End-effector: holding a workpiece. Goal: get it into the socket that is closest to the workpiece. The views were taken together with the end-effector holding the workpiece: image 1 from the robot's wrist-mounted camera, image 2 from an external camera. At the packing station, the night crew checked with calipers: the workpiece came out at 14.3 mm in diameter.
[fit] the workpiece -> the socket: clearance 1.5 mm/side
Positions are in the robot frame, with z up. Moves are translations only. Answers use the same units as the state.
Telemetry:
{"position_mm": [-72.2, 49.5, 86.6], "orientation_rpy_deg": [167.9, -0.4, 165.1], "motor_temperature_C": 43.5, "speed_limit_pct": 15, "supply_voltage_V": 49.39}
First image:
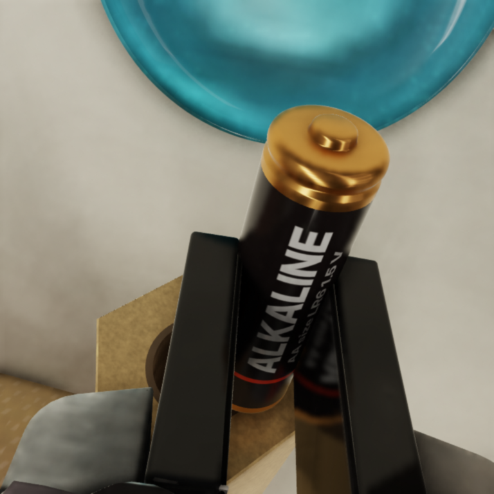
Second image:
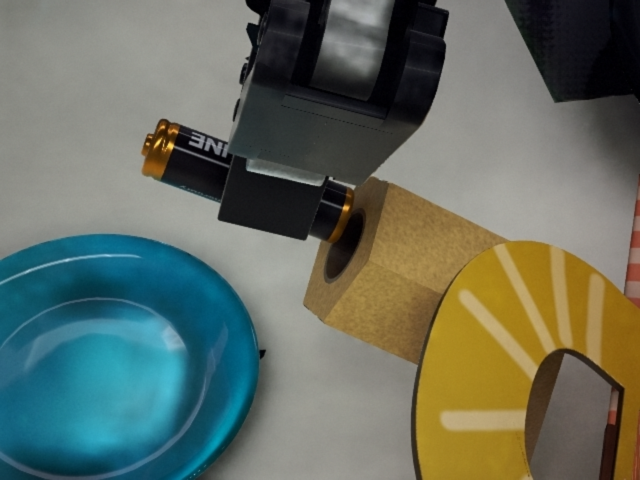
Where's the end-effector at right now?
[-72.2, 49.5, 86.6]
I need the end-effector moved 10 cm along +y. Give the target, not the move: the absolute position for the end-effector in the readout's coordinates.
[-72.2, 149.5, 86.6]
